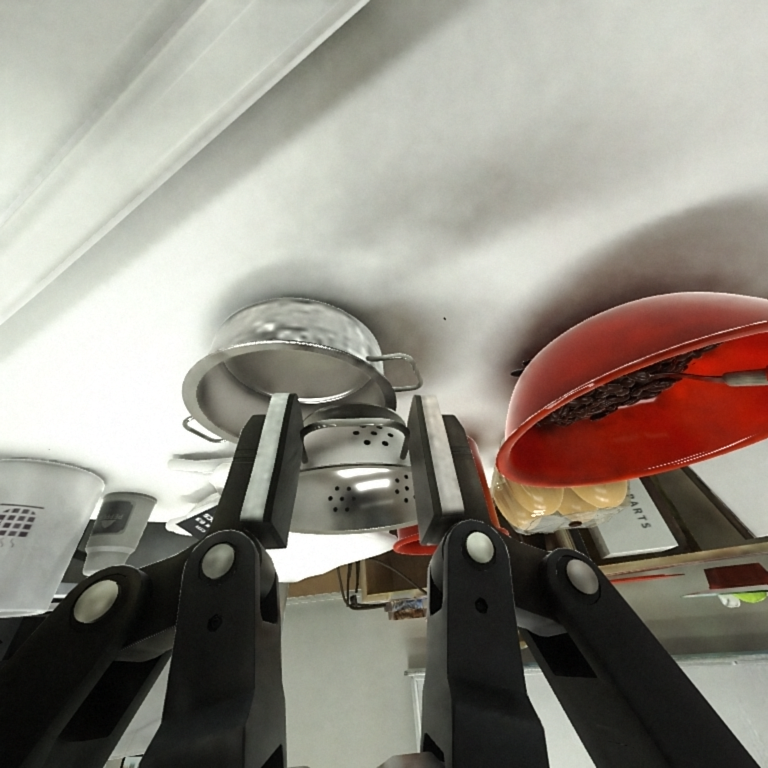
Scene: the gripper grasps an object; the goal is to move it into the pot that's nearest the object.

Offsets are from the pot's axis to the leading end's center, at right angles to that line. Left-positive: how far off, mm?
-29.4 mm

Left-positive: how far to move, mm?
29.4 mm

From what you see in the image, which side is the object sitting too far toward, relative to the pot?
The right

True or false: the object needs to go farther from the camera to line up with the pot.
False

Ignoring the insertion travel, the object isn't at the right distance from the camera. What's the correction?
Bring it closer to the camera.

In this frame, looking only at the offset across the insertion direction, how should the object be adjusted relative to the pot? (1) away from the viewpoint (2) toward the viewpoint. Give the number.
2
